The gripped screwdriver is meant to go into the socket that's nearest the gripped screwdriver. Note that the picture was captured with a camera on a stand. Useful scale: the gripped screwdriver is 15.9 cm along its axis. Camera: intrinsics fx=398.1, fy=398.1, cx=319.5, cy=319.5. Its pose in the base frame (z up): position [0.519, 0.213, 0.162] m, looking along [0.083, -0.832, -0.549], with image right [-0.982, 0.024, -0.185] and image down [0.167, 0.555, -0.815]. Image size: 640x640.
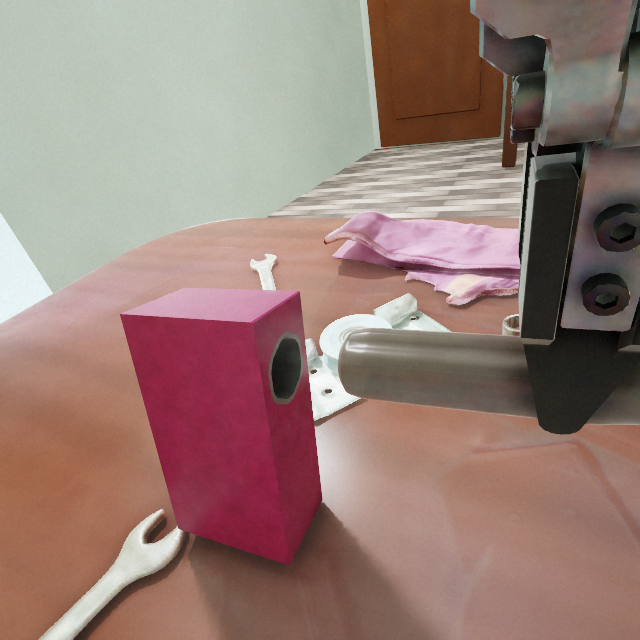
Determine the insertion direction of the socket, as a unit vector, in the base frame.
[0.93, -0.37, 0.00]

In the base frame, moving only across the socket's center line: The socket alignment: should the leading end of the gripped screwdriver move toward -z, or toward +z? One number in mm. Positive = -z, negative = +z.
12.8

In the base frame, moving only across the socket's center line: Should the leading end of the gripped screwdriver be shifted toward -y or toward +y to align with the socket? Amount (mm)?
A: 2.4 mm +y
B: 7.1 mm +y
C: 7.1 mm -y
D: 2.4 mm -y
C

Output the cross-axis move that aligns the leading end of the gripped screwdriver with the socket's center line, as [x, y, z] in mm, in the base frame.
[-2.9, -7.1, -12.8]

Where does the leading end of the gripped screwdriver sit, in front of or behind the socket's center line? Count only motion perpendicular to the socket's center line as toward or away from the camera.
In front

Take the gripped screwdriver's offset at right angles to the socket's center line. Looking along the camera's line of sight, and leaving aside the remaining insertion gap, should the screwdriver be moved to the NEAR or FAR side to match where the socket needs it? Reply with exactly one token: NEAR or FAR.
FAR

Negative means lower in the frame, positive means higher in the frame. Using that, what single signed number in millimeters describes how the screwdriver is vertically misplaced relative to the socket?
+4.0 mm

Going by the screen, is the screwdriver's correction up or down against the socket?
The correction is down on the screen.

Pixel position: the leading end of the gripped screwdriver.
(344, 361)

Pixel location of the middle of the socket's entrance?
(287, 368)

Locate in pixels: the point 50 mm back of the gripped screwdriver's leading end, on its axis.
(540, 378)

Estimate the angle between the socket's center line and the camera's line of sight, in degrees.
63.1°

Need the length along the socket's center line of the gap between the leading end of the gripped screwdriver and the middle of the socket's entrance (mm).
25.3 mm

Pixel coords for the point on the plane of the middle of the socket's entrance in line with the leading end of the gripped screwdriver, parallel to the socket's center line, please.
(267, 354)

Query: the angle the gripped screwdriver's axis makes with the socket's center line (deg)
0.9°
